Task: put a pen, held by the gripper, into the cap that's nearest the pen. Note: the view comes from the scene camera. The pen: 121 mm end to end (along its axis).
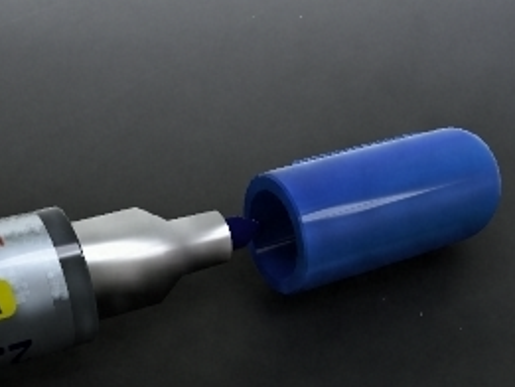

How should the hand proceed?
It's lined up and straight, so slide it straight in.

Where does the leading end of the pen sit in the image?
(259, 226)

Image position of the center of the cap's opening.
(272, 236)

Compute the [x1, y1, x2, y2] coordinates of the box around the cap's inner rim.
[249, 189, 297, 281]

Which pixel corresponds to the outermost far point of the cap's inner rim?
(252, 241)

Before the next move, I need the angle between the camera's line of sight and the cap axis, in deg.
63°

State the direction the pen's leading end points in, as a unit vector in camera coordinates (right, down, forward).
[0.90, -0.29, 0.32]

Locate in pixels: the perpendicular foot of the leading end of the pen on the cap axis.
(260, 239)

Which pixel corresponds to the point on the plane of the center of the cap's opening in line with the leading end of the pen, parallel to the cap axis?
(272, 222)
